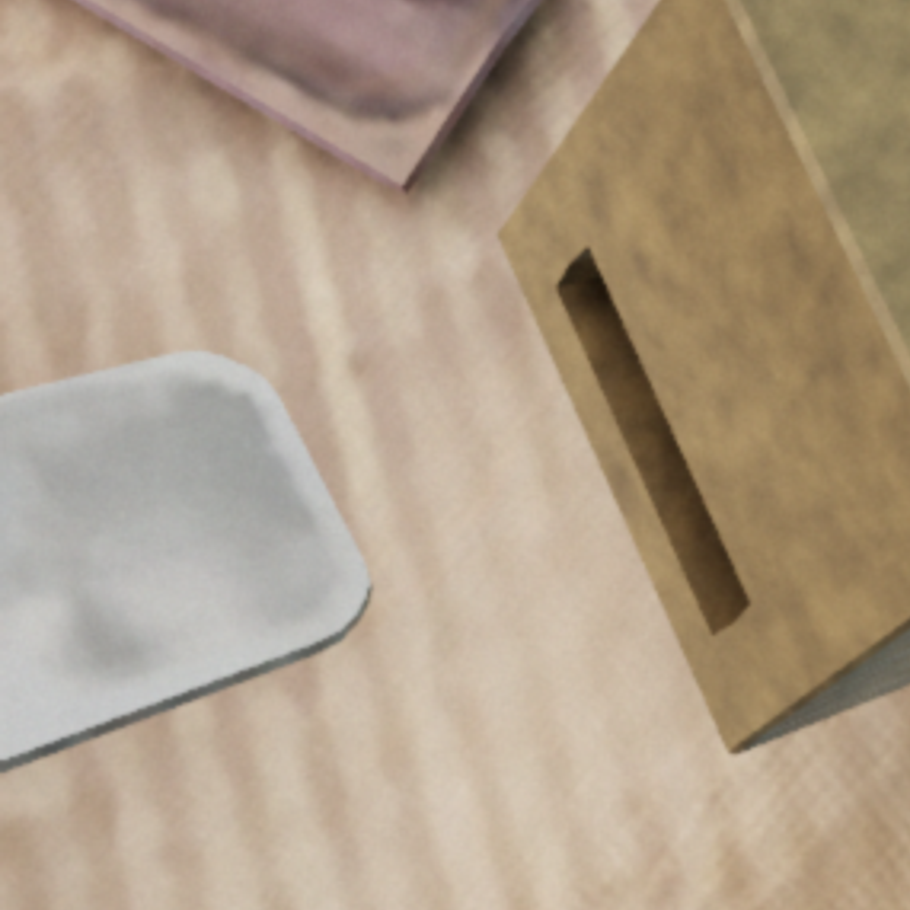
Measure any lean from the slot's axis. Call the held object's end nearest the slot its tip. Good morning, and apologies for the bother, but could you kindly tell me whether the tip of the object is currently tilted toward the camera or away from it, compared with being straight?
Toward
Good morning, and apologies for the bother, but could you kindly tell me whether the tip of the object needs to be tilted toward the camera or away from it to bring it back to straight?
Away
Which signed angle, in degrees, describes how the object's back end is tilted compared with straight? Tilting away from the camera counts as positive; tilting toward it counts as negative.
+4.3°
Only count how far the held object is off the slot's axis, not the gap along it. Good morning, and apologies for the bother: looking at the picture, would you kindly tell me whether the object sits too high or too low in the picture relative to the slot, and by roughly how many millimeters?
Too high, by 3.7 mm
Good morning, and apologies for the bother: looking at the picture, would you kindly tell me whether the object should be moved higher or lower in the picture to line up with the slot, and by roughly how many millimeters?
Lower, by 3.7 mm
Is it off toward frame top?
Yes
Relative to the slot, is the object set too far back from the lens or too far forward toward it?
Too far forward toward the lens, 8.8 mm.
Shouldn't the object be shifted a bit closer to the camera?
No
